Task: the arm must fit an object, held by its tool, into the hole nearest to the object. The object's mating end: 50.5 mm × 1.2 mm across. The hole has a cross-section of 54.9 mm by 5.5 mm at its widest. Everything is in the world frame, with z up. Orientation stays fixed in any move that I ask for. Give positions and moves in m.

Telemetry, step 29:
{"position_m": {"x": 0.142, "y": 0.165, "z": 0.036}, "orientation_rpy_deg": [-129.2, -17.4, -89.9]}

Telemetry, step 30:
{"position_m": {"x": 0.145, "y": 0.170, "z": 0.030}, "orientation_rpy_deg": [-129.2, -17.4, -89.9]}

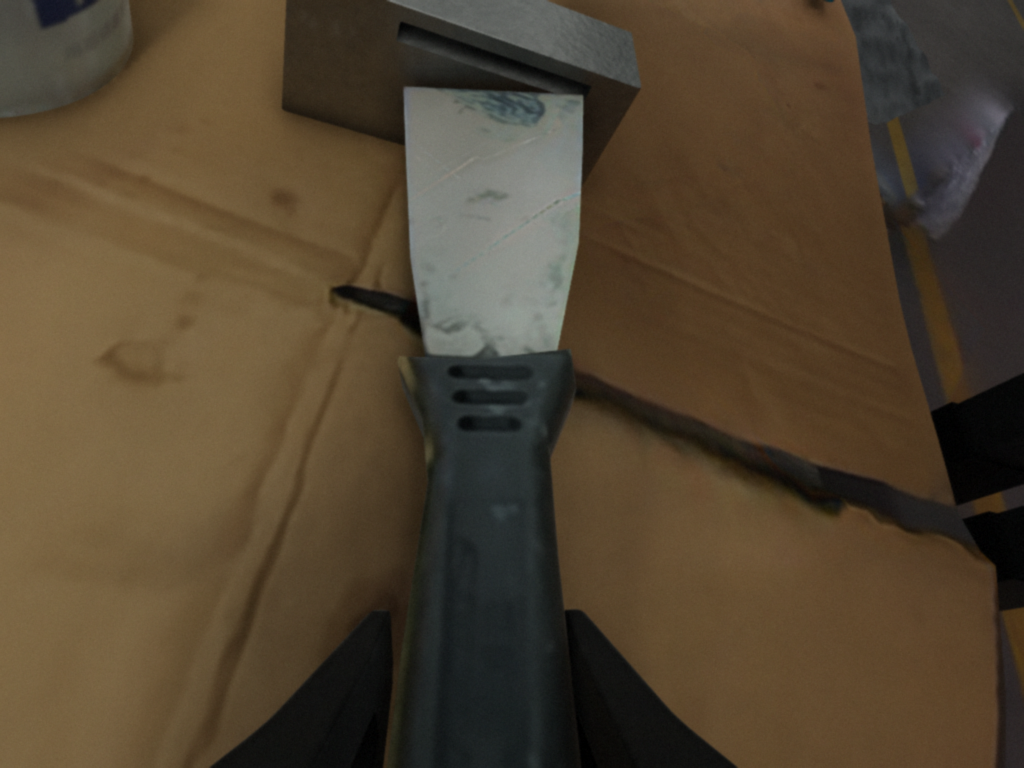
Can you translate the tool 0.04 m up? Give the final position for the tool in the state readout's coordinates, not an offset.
{"x": 0.145, "y": 0.170, "z": 0.070}
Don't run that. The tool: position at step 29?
{"x": 0.142, "y": 0.165, "z": 0.036}
